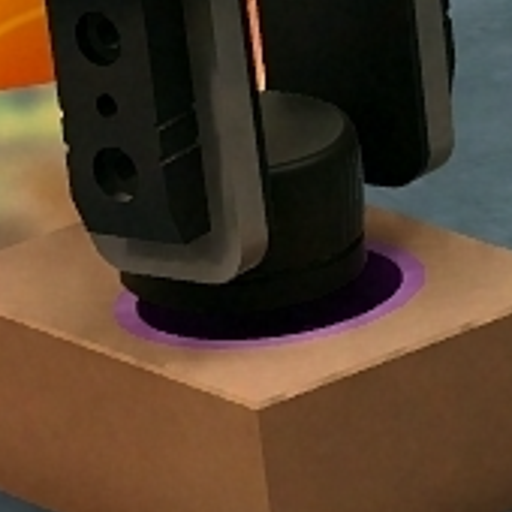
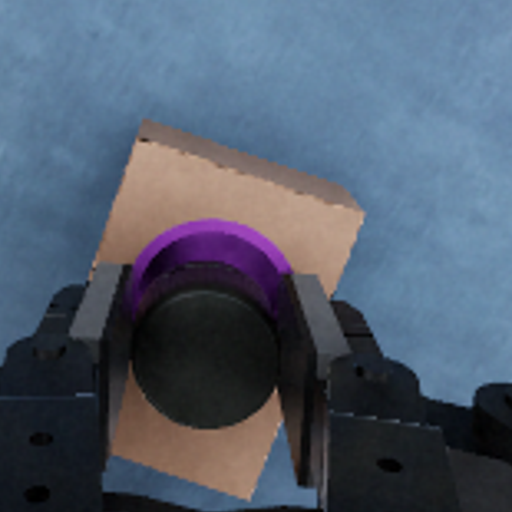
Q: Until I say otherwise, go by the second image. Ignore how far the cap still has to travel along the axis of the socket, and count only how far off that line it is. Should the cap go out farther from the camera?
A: No
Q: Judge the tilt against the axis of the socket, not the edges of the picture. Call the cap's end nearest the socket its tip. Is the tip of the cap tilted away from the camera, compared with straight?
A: Yes
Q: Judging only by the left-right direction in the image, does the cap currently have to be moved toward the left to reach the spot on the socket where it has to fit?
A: No
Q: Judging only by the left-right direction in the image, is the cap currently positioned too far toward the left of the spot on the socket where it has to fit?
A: Yes
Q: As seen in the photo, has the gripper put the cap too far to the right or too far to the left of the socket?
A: It has put it too far to the left.
